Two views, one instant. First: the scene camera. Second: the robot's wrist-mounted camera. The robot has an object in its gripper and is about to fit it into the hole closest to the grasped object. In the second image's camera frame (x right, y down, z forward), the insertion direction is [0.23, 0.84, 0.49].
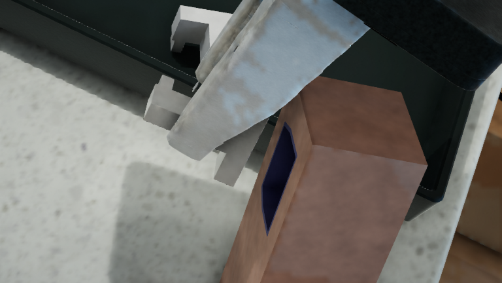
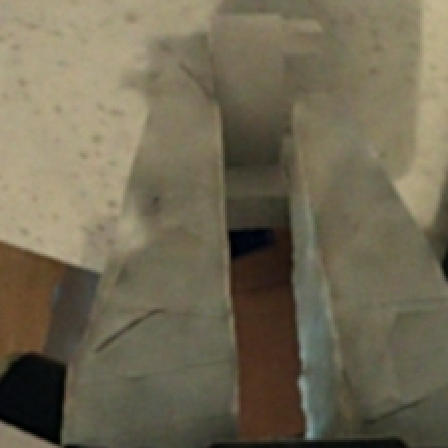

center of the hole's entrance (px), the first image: [277, 175]
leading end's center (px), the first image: [252, 137]
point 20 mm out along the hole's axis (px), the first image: [205, 162]
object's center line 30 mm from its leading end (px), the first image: [150, 96]
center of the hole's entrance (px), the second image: [215, 227]
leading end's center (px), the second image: [264, 190]
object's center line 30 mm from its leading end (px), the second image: [265, 18]
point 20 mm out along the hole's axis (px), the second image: [191, 123]
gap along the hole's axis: 7.1 mm
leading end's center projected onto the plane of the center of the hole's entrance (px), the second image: [271, 226]
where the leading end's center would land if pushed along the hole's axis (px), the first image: [277, 142]

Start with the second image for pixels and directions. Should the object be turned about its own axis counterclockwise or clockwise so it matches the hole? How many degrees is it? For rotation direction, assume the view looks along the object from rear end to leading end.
0 degrees

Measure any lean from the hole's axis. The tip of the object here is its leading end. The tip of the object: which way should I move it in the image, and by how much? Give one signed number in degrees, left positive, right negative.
-10°

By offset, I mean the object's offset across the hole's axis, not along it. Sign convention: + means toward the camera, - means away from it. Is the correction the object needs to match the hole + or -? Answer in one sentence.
The correction is -.

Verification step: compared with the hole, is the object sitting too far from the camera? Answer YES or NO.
NO

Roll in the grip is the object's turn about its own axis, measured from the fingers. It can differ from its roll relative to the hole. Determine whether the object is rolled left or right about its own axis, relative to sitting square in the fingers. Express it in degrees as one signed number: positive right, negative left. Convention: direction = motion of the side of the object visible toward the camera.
1

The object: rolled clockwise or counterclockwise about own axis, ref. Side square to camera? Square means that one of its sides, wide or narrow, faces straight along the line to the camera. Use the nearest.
counterclockwise

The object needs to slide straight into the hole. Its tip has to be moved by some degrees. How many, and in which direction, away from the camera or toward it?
7 degrees, toward the camera.
